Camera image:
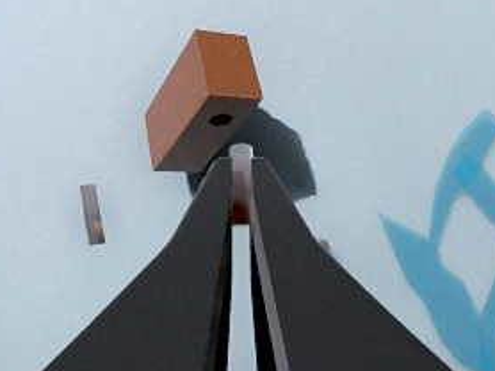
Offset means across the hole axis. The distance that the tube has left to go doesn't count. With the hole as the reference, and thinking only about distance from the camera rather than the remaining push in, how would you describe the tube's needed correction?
Closer to the camera
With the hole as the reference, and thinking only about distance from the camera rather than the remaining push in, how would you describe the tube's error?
Further from the camera than the target
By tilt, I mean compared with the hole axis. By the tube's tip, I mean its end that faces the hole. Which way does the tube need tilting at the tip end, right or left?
Left
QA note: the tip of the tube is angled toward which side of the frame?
Right
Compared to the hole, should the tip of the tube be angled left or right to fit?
Left.
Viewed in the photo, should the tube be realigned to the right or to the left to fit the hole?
Left
